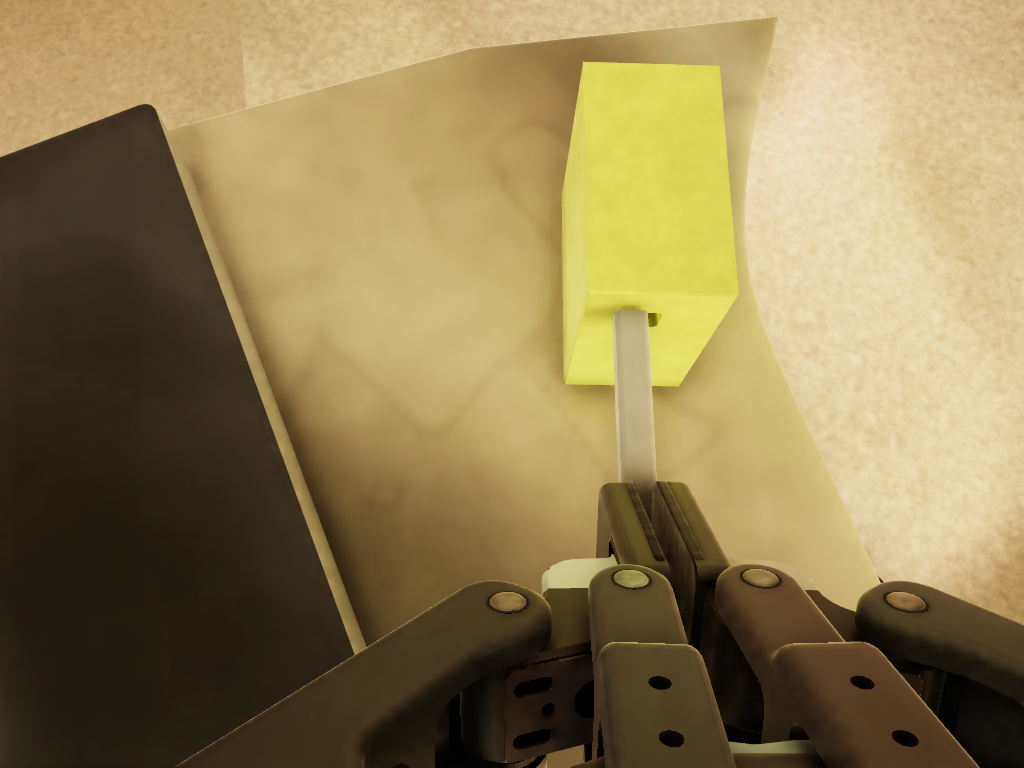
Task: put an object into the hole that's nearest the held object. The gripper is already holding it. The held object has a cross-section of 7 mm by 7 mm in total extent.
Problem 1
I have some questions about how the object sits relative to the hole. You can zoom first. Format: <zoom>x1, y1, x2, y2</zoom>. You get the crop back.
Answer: <zoom>500, 220, 720, 440</zoom>
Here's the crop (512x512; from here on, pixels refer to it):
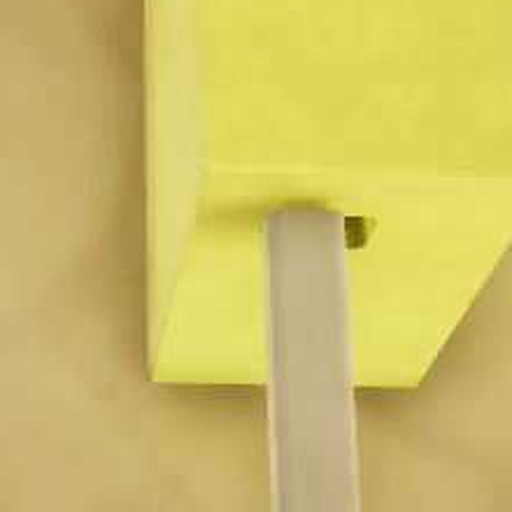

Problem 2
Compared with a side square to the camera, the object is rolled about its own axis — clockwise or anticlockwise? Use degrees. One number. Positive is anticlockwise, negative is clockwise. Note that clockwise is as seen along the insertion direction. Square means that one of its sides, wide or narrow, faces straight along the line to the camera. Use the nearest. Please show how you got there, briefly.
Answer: Across its leading end, its midline runs from (263, 225) to (340, 226)
Square to the camera, that would run from (263, 227) to (340, 223)
So it's rolled about 9° clockwise
So: -9

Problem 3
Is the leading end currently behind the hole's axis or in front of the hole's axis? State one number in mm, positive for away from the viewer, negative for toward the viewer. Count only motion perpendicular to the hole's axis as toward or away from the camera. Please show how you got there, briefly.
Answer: Leading end at (301, 225), hole at (331, 232)
Gap along the axis ≈ 1.5 mm
Pushed straight in, it lands at (301, 211)
Its miss has a component of 22.8 px toward the viewer
Scale that way ≈ 4.29 px/mm
Offset = 22.8 / 4.29 = 5.3 mm
So: -5.3
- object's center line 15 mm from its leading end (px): (308, 378)
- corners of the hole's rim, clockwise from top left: (297, 215), (380, 217), (364, 249), (284, 247)
